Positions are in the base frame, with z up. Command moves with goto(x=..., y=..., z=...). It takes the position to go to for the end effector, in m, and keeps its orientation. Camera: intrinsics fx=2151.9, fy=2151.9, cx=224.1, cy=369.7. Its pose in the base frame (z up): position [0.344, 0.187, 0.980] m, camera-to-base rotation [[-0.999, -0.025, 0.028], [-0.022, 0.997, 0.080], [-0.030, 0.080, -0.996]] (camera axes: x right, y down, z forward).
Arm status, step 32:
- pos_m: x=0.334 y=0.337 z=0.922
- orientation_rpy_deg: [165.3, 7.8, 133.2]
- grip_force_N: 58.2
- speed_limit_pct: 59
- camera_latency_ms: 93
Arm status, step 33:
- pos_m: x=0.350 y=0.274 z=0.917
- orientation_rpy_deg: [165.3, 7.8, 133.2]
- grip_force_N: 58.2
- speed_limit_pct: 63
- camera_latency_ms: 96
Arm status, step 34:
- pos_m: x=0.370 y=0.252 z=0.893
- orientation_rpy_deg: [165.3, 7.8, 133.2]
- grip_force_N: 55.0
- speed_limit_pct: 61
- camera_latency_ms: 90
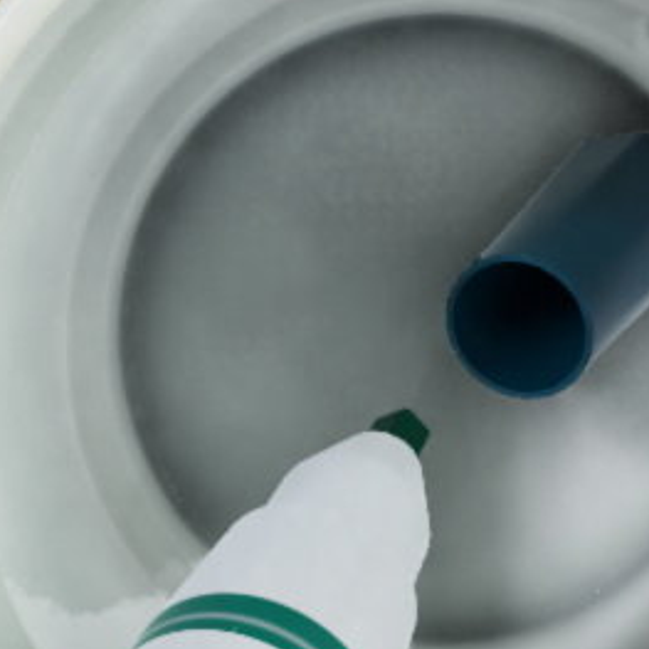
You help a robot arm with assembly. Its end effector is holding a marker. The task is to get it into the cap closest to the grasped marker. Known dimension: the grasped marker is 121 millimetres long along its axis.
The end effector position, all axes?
x=0.370 y=0.252 z=0.893
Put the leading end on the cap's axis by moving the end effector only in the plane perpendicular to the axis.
goto(x=0.370, y=0.255, z=0.892)
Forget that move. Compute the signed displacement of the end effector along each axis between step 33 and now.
x=0.020 y=-0.022 z=-0.024
